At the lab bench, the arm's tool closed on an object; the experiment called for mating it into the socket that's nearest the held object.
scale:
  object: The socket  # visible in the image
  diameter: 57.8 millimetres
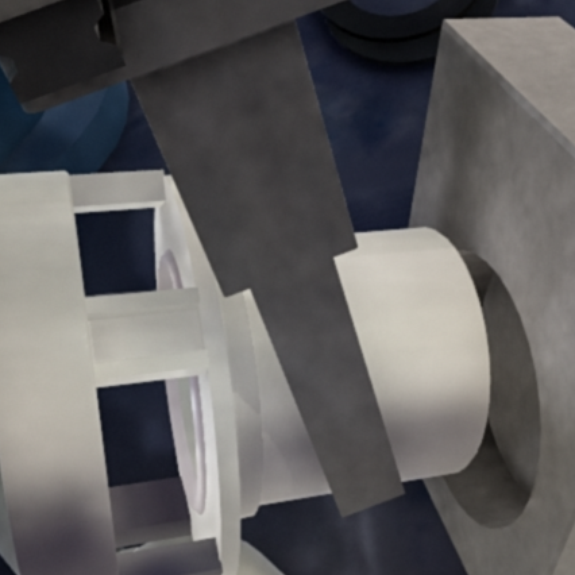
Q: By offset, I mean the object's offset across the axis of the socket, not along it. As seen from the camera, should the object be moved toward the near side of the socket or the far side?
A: near

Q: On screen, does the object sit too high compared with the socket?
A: Yes

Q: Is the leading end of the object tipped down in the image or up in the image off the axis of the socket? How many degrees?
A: 0°

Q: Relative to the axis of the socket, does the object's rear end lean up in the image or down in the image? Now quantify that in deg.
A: 0°
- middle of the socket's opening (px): [469, 389]
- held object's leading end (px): [434, 350]
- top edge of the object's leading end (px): [418, 229]
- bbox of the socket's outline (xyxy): [416, 250, 540, 528]
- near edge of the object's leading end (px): [488, 340]
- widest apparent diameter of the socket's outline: 281 px
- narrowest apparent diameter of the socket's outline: 117 px
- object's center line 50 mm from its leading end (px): [199, 380]
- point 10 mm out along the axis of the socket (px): [424, 396]
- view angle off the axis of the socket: 66°
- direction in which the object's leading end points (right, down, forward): [0.96, -0.12, 0.26]
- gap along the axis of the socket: 4.5 mm
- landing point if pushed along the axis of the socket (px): [454, 348]
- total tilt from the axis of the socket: 0°
